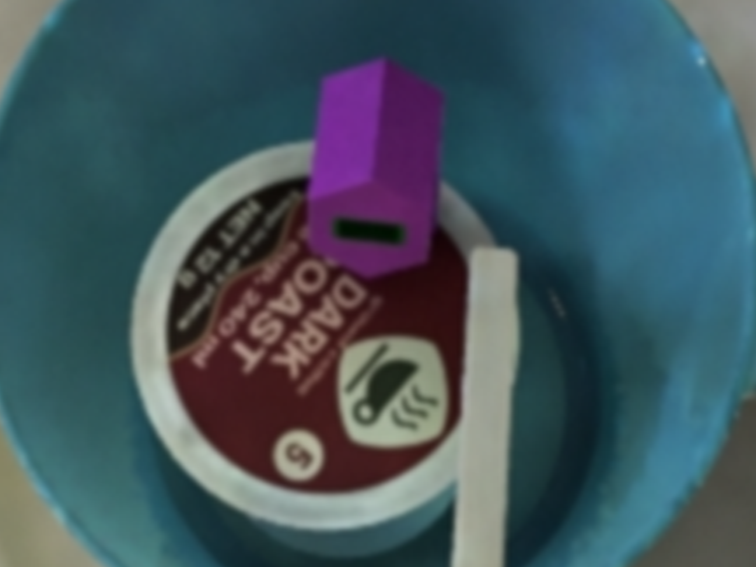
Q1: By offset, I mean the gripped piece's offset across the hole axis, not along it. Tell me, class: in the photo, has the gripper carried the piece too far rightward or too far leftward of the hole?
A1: It has carried it too far rightward.

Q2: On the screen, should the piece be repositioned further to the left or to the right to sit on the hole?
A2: It should be repositioned further to the left.

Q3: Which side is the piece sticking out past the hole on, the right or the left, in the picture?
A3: right

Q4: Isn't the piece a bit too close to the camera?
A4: Yes
